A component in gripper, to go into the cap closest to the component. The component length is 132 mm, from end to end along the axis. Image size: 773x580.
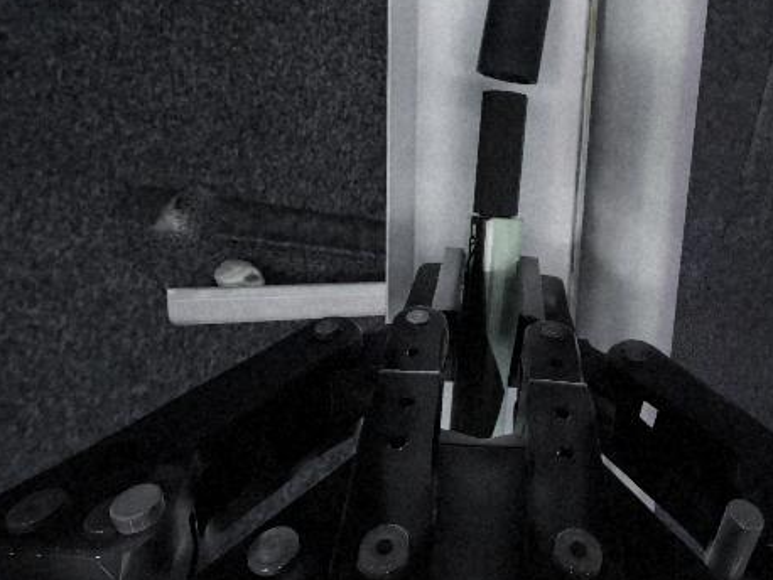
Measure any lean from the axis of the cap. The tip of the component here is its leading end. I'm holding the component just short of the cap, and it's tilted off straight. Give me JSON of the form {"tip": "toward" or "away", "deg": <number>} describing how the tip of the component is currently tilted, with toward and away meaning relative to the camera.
{"tip": "away", "deg": 3}
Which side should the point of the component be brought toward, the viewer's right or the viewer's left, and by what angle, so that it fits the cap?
The viewer's right, 5°
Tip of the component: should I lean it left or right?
Right.
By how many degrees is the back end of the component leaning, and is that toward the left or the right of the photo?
5°, toward the right.
